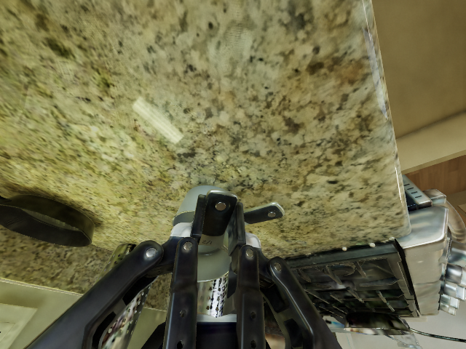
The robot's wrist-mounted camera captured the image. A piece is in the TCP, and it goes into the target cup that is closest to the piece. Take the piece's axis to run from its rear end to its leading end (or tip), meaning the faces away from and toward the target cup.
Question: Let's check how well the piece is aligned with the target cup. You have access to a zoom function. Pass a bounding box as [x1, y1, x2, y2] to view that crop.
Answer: [130, 190, 240, 300]
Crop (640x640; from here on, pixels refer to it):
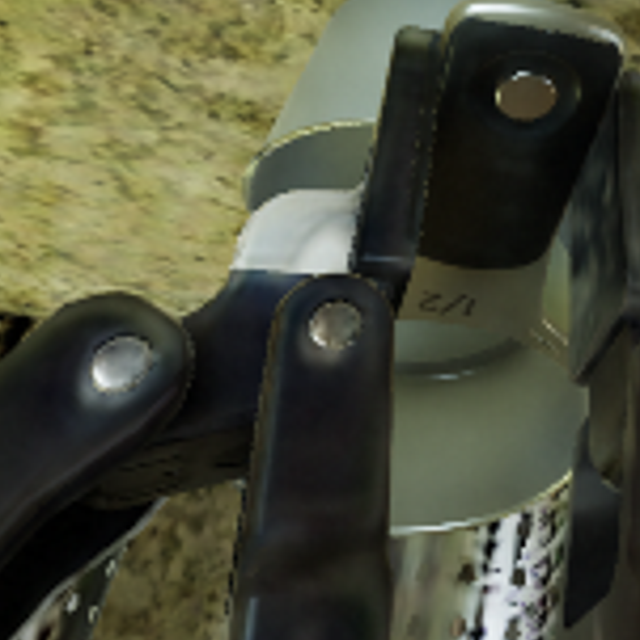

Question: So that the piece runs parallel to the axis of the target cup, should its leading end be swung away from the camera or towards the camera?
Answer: towards

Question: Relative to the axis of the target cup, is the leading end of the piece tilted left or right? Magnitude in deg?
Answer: left, 6 degrees

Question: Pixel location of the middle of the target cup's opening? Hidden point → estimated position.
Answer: [433, 228]

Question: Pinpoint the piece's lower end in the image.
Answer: [421, 281]

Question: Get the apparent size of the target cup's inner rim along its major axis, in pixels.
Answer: 371 px

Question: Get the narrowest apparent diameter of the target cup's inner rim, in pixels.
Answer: 172 px

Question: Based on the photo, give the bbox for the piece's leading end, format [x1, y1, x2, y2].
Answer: [266, 175, 571, 372]

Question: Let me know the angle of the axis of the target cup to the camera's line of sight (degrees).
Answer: 64 degrees

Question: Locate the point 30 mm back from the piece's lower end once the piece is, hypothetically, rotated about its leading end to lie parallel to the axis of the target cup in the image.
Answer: [388, 431]

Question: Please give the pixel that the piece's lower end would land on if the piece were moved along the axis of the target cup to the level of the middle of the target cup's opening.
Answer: [433, 230]
